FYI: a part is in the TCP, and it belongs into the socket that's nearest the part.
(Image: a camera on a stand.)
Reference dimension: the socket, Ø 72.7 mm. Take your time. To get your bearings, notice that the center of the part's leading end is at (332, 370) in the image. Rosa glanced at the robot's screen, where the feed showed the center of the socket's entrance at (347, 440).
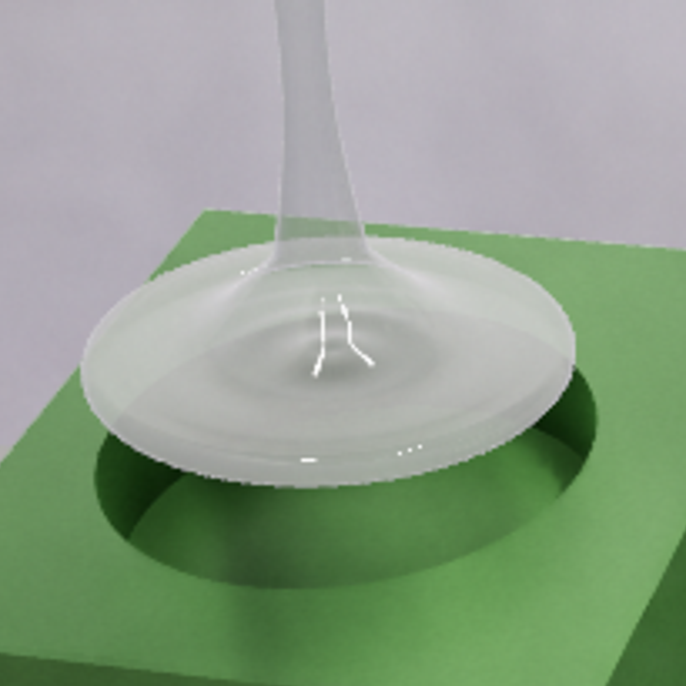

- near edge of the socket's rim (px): (374, 582)
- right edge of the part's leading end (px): (572, 348)
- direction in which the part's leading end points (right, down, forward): [-0.02, 0.81, 0.58]
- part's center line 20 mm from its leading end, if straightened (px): (308, 248)
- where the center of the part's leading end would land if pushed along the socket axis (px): (345, 438)
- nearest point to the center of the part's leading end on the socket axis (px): (334, 372)
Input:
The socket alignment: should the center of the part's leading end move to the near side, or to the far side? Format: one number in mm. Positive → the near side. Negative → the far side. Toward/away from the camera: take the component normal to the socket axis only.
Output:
1
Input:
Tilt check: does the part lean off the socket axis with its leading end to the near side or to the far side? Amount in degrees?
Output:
3 degrees to the near side
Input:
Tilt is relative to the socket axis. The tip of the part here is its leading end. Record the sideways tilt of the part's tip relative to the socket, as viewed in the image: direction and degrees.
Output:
Left, 5°
